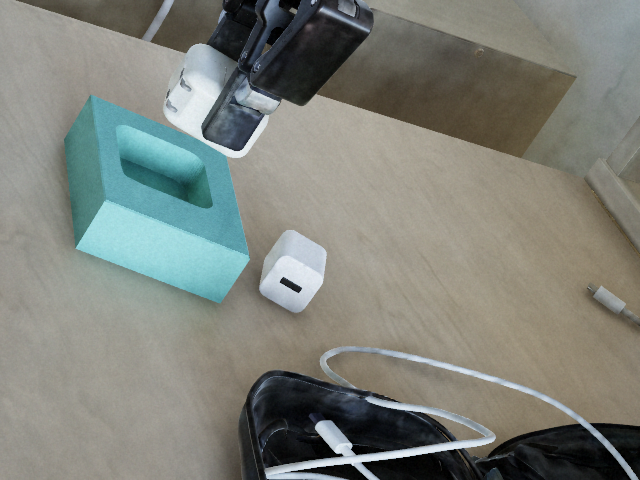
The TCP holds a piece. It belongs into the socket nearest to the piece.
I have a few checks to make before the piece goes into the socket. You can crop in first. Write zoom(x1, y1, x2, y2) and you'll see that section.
zoom(50, 40, 290, 280)
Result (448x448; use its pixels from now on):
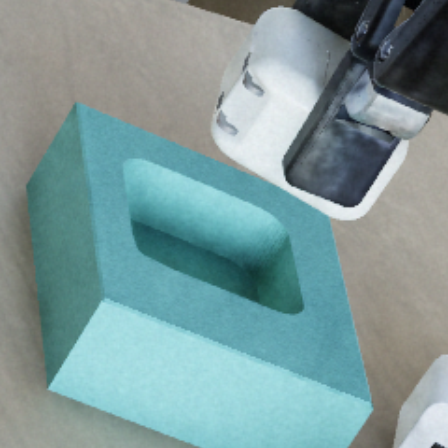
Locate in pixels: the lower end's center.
(284, 156)
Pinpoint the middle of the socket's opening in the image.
(212, 235)
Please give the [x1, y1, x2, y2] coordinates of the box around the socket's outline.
[119, 149, 307, 323]
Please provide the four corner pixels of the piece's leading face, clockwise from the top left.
(224, 82), (357, 161), (345, 231), (207, 150)
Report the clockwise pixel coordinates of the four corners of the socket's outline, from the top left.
(119, 149), (285, 217), (307, 323), (135, 254)
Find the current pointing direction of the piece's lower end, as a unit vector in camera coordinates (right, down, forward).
[-0.54, 0.73, 0.42]
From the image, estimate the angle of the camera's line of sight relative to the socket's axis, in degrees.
64°
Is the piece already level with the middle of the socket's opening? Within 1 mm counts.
no
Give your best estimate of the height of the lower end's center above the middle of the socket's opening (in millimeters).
26.7 mm
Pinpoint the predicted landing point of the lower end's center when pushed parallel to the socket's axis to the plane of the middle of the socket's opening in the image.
(233, 237)
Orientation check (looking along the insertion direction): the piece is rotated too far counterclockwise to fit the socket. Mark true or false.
False
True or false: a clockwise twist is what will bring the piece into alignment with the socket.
False
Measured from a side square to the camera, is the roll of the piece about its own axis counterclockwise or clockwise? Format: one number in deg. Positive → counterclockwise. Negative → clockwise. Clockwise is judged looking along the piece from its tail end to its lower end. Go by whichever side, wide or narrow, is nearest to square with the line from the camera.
+10
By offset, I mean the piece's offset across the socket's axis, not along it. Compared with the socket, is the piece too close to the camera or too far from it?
Too far
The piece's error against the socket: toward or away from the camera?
Away
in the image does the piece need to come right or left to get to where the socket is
left
